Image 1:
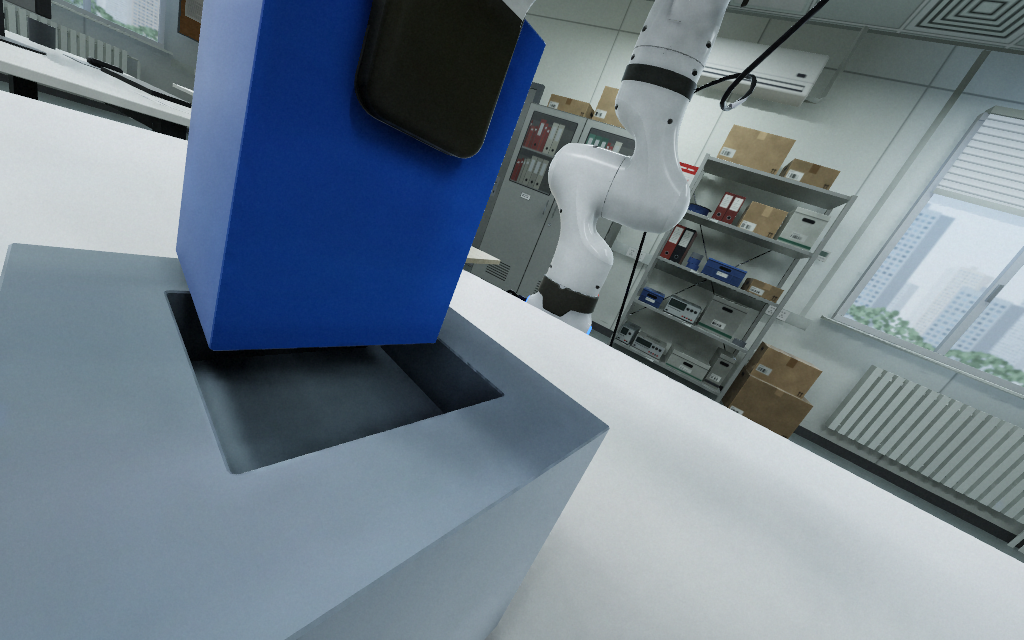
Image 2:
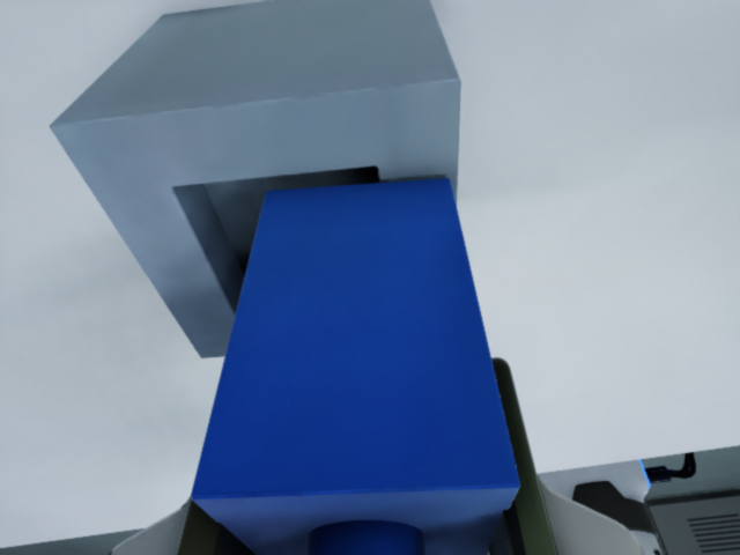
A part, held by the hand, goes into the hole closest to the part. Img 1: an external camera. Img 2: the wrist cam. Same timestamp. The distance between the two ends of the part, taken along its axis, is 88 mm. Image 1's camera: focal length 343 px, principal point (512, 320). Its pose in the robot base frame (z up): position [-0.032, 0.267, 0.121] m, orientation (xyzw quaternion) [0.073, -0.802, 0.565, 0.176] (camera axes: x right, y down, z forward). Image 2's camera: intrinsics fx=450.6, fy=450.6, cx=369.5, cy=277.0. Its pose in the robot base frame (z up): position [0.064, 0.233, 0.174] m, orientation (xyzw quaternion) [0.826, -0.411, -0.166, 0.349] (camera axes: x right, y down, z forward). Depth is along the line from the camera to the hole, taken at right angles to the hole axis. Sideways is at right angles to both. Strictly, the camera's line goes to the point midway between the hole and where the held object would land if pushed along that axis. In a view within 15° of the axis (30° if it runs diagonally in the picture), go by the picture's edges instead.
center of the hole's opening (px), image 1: (349, 347)
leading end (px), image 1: (313, 300)
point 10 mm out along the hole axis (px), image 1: (360, 306)
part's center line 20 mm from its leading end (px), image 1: (332, 221)
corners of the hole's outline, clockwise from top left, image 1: (163, 290), (393, 299), (505, 395), (230, 475)
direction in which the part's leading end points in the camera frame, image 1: [-0.38, 0.88, 0.28]
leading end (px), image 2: (364, 251)
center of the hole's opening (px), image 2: (296, 254)
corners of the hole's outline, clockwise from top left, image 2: (169, 187), (378, 165), (393, 306), (236, 319)
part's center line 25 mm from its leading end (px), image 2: (364, 323)
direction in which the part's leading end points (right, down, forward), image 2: [-0.01, -0.73, 0.68]
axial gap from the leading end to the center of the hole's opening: 2 mm
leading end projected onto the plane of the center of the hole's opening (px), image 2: (364, 246)
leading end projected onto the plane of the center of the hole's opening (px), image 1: (311, 306)
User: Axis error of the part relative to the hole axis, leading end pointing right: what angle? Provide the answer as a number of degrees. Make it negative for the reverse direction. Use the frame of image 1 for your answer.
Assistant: -1
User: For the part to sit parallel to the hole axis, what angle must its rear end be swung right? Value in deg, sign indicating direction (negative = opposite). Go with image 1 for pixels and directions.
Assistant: -1
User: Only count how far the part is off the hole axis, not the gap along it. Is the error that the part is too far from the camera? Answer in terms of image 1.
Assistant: Yes
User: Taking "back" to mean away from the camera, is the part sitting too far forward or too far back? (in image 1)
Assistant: too far back
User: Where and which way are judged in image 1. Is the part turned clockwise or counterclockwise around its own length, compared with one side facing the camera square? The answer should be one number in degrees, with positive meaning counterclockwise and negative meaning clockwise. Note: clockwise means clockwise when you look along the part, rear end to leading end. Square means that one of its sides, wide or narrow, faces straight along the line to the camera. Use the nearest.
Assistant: 23
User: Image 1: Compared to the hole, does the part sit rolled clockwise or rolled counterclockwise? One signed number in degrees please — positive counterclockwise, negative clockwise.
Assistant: -2
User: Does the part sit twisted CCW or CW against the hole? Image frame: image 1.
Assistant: It sits twisted 2° CW.
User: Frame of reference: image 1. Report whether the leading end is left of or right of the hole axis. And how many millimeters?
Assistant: 9 mm left
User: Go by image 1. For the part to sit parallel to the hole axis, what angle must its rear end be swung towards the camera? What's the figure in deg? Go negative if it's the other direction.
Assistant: 0
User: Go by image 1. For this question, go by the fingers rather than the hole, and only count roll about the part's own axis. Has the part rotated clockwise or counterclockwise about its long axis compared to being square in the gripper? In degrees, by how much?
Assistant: 1 deg clockwise
